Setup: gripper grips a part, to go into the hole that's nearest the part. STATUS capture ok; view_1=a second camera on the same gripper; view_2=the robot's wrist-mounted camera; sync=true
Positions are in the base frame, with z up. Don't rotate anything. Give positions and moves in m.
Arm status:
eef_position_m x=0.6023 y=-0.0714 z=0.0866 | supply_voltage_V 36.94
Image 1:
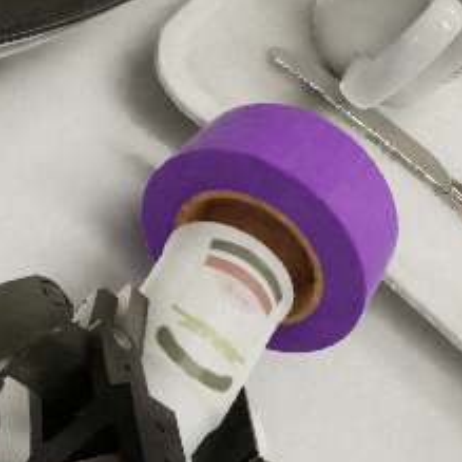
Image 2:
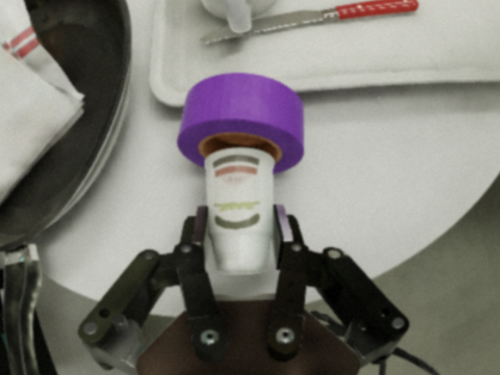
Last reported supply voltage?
36.94 V
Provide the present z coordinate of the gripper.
0.0866 m
